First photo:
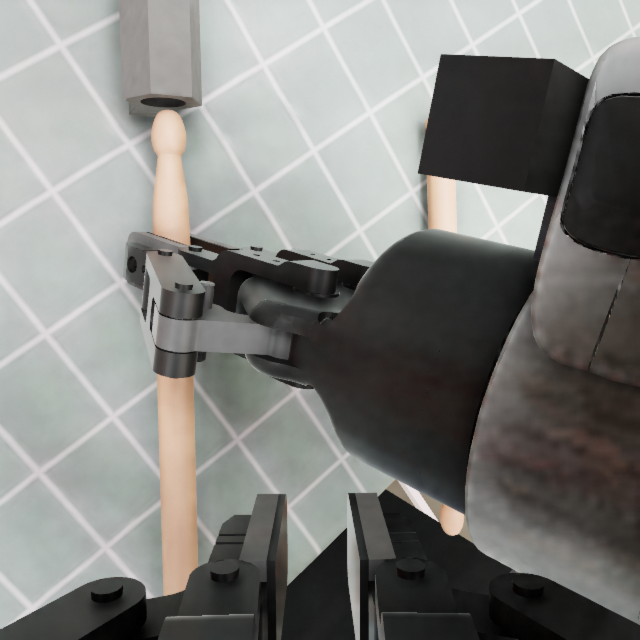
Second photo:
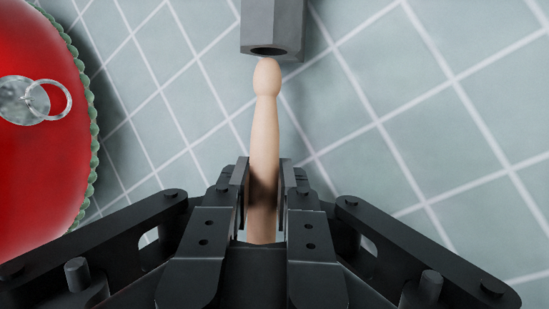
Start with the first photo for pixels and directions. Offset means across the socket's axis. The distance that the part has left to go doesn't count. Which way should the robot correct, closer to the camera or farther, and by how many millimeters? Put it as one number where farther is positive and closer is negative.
+2.5 mm
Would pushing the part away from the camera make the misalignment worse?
No
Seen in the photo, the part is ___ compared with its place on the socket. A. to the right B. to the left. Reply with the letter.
A
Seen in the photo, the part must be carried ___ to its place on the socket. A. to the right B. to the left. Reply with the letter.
B
